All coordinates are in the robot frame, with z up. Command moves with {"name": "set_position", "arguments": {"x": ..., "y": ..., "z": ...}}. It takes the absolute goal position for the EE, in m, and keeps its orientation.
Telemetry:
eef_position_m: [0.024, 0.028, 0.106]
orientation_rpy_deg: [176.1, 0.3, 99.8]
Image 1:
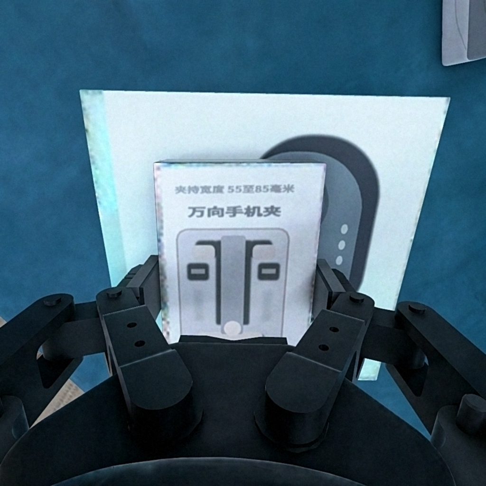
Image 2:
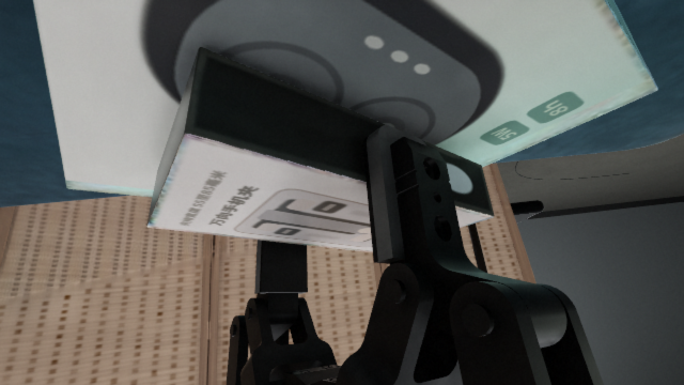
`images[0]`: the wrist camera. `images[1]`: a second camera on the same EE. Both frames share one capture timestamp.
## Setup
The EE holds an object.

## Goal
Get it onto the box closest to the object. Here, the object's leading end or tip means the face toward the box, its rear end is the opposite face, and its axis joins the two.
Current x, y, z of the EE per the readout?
[0.024, 0.028, 0.106]

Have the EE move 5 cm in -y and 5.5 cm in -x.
{"name": "set_position", "arguments": {"x": -0.031, "y": -0.022, "z": 0.106}}

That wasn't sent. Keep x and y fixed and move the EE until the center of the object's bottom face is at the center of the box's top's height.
{"name": "set_position", "arguments": {"x": 0.024, "y": 0.028, "z": 0.100}}

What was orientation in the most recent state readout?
[176.1, 0.3, 99.8]
